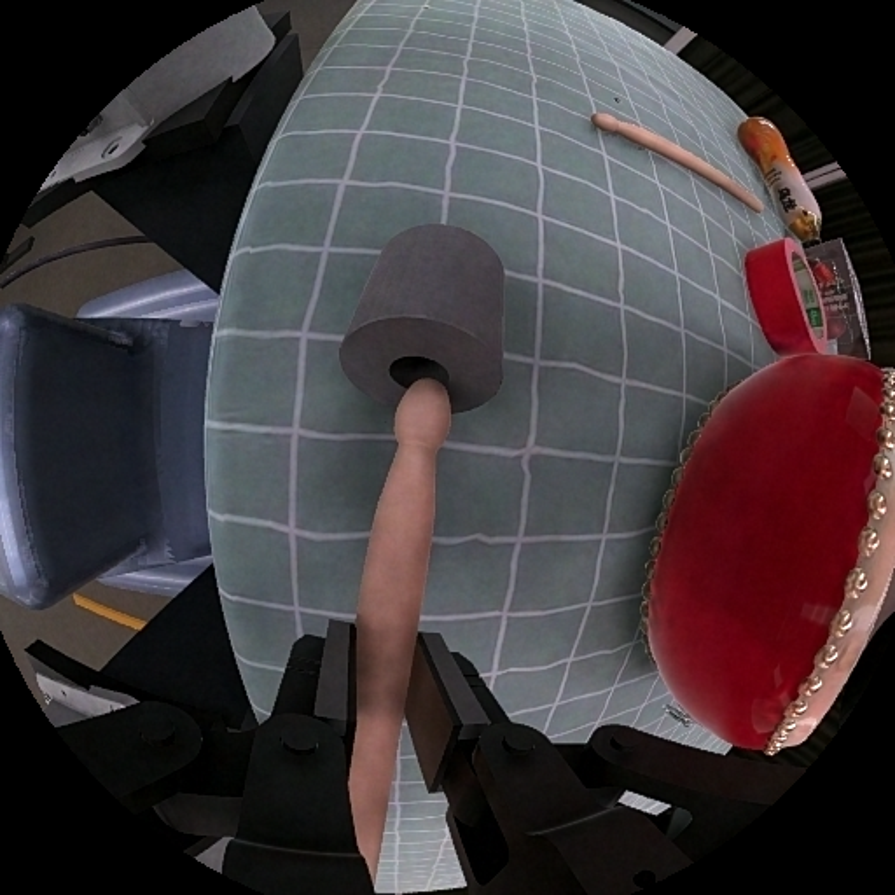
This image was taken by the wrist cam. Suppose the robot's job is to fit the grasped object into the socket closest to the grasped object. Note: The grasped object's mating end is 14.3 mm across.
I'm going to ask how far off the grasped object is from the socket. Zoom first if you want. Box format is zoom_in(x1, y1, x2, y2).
zoom_in(280, 290, 540, 550)
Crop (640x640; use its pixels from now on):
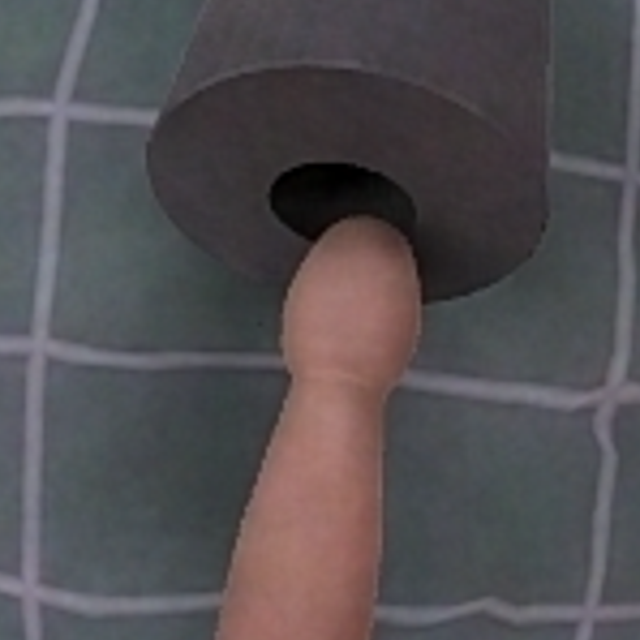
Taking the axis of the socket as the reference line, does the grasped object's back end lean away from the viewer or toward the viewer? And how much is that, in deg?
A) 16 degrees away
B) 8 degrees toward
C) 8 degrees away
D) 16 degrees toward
C
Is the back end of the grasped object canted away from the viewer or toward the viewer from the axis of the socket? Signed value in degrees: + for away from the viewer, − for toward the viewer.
+8
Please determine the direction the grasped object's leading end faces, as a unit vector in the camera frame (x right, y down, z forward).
[0.16, -0.95, 0.26]
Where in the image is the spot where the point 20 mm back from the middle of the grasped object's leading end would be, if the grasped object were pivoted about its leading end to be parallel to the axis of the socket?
[342, 392]
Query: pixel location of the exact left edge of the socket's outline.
[268, 196]
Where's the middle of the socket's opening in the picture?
[342, 208]
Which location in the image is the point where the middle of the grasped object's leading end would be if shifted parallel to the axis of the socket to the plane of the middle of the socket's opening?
[372, 214]
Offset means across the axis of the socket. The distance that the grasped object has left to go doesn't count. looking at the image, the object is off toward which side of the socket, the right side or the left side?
the right side
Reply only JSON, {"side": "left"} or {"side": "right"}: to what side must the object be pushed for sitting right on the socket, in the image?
{"side": "left"}
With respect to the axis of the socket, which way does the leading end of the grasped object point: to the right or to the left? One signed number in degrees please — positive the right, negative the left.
+1
